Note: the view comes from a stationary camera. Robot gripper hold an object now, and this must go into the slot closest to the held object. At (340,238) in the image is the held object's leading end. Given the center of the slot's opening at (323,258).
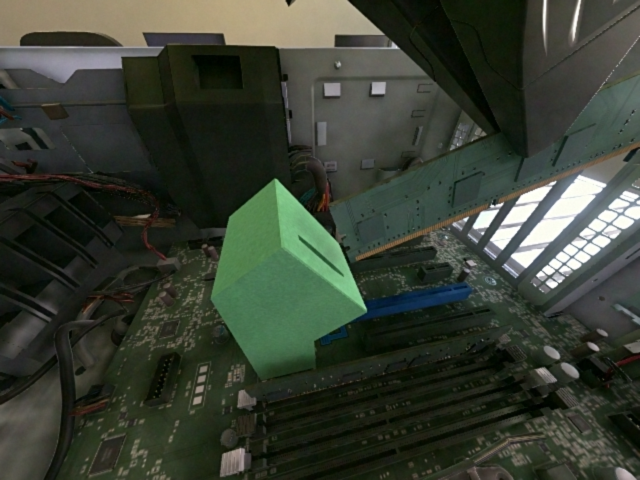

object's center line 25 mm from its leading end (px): (404,211)
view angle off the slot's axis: 74°
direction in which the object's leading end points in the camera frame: [-0.92, 0.38, 0.07]
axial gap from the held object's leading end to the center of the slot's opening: 1.06 cm
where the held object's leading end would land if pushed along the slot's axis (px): (318,253)

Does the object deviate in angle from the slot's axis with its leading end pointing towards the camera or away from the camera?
towards

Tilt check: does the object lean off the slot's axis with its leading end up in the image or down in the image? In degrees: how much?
11° up

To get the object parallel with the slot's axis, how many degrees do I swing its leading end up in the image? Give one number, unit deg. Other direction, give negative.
-11
